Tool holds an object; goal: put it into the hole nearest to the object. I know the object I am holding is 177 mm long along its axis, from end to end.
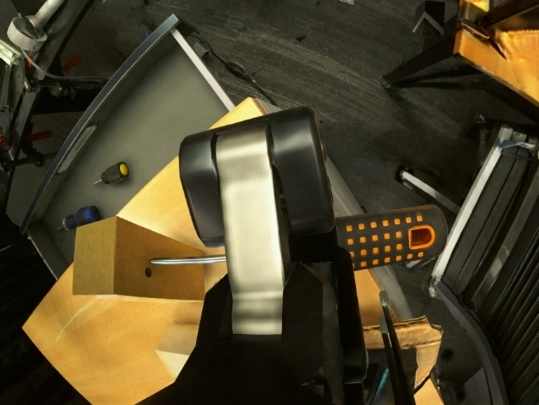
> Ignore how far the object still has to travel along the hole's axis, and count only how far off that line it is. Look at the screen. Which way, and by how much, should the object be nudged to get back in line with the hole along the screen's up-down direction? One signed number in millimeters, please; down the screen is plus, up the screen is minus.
+6.8 mm
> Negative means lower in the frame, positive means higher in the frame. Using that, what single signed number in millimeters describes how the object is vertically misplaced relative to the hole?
+6.8 mm
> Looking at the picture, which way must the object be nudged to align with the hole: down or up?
Down
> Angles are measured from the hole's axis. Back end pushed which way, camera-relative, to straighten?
Toward the camera.
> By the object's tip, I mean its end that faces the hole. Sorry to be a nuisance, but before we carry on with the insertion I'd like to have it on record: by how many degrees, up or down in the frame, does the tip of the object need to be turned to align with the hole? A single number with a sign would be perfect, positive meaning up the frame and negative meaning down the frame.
-3.8°
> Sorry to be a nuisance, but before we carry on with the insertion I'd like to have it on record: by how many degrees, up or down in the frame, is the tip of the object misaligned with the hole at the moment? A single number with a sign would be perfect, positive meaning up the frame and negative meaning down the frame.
+3.8°
